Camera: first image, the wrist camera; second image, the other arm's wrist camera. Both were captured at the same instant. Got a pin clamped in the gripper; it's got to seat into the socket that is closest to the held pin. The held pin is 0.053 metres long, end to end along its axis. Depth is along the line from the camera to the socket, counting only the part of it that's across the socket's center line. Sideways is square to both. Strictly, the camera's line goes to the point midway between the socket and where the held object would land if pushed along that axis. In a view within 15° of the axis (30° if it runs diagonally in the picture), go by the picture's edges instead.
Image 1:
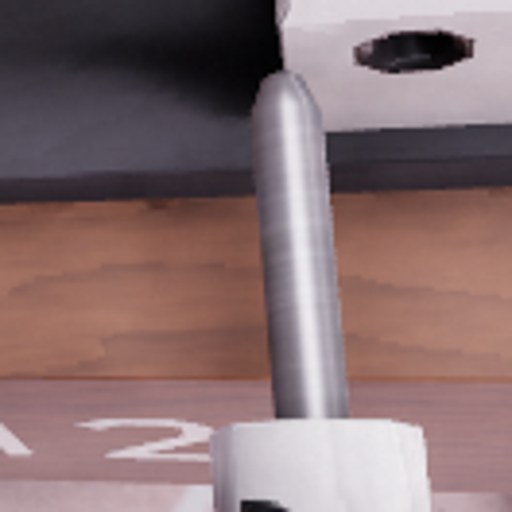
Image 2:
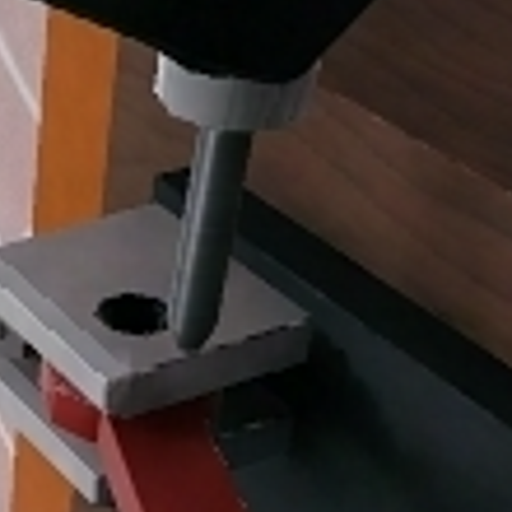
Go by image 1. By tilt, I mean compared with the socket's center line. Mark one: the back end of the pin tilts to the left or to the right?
right

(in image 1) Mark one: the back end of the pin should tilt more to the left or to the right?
left

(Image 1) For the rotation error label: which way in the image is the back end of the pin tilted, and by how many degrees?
Right, 2°

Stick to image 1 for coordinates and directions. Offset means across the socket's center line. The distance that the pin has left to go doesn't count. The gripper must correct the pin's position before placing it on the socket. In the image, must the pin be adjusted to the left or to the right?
To the right

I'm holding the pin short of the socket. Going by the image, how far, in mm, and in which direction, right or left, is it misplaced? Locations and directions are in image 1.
9.0 mm, left

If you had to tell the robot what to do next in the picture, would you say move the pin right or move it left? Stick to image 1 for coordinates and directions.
I'd say move it right.

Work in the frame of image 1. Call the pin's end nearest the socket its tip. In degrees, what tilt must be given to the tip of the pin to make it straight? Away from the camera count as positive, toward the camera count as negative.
+5°
